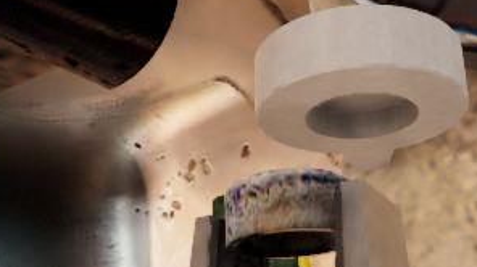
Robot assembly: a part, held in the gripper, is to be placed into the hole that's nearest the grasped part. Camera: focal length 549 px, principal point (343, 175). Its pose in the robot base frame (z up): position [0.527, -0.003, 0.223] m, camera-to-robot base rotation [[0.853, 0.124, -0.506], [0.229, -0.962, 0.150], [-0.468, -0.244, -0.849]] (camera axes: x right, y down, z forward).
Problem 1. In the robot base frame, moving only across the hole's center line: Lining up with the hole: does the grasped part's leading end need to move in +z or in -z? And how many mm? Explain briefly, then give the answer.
Move right ≈ 18.8 mm, along [0.83, 0.28, -0.47]
Move away from the camera ≈ 15.4 mm, along [-0.45, -0.15, -0.88]
z: 18.8 × -0.47 + 15.4 × -0.88 = -22.4 mm
=> -z, 22.4 mm
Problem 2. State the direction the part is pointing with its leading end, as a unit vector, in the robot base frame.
[-0.35, 0.94, 0.03]
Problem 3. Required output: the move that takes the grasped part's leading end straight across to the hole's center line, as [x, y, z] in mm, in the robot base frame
[8.7, 3.0, -22.5]
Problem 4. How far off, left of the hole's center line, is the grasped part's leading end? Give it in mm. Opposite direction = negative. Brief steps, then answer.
Leading end at (289, 186), hole at (361, 118)
Gap along the axis ≈ 23.0 mm
Pushed straight in, it lands at (287, 96)
Its miss has a component of 73.1 px left
Scale that way ≈ 3.9 px/mm
Offset = 73.1 / 3.9 = 18.7 mm
=> +18.7
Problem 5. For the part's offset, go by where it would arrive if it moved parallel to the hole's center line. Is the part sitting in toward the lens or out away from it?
in
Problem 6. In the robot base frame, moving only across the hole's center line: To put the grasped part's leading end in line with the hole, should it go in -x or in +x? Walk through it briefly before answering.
Move right ≈ 18.8 mm, along [0.83, 0.28, -0.47]
Move away from the camera ≈ 15.4 mm, along [-0.45, -0.15, -0.88]
x: 18.8 × 0.83 + 15.4 × -0.45 = 8.7 mm
=> +x
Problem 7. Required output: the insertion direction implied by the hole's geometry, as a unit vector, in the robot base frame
[-0.32, 0.95, 0.00]
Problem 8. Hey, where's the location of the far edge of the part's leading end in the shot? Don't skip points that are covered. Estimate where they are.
(294, 202)
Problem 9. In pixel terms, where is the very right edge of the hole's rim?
(418, 115)
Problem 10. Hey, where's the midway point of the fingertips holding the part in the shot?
(298, 224)
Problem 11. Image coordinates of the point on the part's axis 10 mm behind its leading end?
(292, 229)
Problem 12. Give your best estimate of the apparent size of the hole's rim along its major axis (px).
114 px
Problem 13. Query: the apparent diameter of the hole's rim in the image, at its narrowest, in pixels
45 px
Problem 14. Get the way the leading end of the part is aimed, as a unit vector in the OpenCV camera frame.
[-0.09, -0.95, 0.29]
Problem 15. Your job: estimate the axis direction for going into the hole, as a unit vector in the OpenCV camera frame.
[-0.06, -0.95, 0.31]
